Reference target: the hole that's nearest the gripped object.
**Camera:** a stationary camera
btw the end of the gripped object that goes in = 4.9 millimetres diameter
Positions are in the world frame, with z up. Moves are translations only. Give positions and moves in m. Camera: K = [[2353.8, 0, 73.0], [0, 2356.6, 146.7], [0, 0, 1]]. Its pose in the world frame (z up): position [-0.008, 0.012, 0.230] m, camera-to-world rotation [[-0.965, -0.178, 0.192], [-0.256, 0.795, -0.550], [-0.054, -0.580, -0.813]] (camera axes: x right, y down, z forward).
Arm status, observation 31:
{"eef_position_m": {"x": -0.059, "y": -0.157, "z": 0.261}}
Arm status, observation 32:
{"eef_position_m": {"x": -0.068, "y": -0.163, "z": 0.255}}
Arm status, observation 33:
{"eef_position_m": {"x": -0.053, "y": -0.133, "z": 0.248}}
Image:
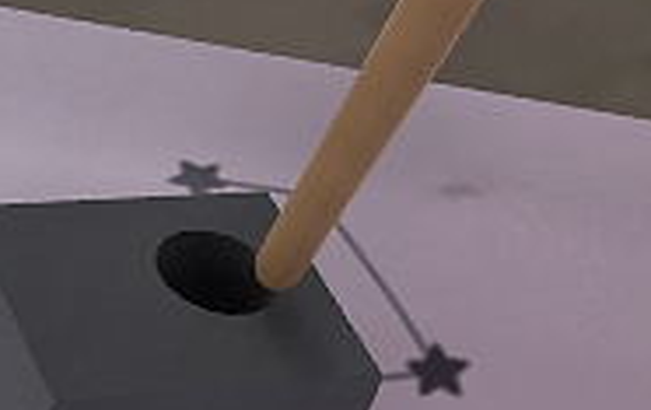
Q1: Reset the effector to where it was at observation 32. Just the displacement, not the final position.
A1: {"x": -0.015, "y": -0.030, "z": 0.007}
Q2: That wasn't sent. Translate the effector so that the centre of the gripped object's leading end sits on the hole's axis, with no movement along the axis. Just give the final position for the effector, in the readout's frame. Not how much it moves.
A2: {"x": -0.049, "y": -0.134, "z": 0.249}
